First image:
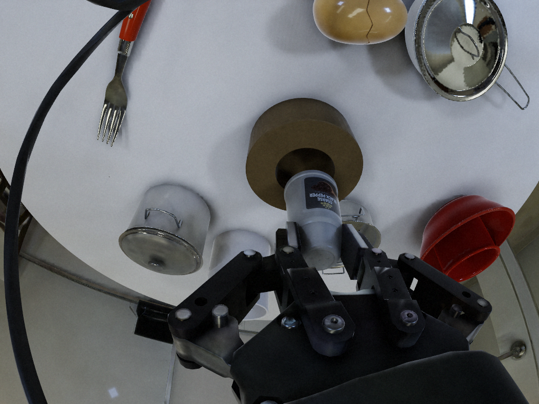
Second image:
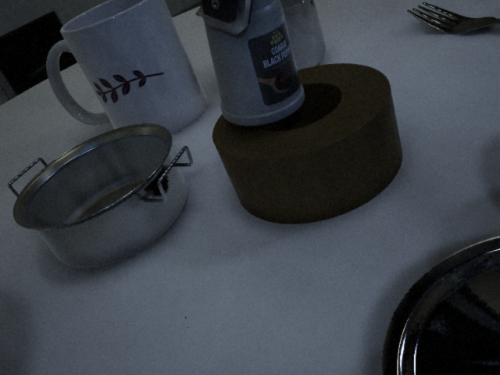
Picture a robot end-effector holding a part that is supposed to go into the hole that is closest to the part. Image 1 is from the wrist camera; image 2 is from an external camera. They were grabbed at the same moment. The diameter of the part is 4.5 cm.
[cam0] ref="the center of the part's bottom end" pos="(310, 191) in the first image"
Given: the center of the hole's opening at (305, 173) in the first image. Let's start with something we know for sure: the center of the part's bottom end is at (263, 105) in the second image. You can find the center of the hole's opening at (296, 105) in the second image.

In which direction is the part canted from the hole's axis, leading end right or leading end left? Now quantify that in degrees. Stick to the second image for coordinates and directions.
7° left

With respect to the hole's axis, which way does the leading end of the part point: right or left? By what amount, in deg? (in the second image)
7° left

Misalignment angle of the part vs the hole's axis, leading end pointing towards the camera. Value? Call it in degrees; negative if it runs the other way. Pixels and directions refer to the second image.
-2

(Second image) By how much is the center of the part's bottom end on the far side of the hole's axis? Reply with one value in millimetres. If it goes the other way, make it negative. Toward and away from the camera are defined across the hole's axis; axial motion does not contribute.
4

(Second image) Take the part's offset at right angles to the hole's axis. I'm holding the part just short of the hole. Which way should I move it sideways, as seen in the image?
Right.
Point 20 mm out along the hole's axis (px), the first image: (307, 189)
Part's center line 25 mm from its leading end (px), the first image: (313, 211)
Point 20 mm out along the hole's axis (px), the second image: (286, 71)
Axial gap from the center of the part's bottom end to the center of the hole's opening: 5 mm
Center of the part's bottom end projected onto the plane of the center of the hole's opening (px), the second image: (266, 113)
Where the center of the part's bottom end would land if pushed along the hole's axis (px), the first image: (310, 187)
